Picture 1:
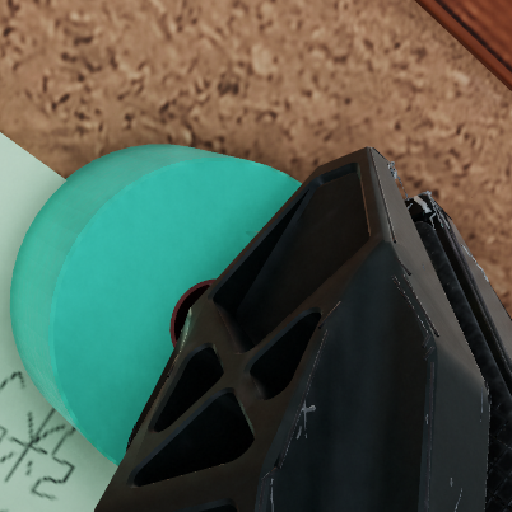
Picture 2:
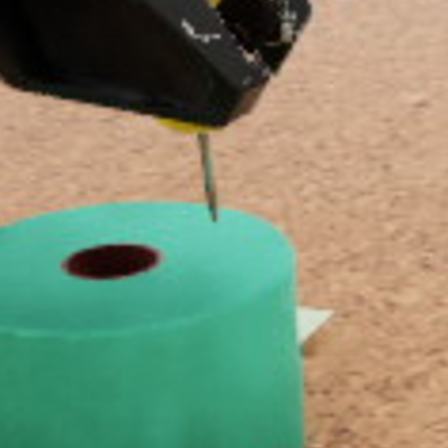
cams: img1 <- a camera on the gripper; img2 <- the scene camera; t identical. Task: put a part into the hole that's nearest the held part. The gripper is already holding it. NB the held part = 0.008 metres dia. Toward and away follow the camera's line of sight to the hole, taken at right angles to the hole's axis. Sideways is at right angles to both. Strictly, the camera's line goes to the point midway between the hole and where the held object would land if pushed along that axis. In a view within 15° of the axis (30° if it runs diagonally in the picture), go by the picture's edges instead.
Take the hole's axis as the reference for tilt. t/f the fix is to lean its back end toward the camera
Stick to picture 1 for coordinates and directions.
true

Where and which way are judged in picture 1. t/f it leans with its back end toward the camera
false

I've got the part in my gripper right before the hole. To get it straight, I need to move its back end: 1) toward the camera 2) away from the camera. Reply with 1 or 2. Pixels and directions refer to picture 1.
1

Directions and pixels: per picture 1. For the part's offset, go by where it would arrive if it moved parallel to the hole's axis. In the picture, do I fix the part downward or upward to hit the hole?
Fix it downward in the picture.
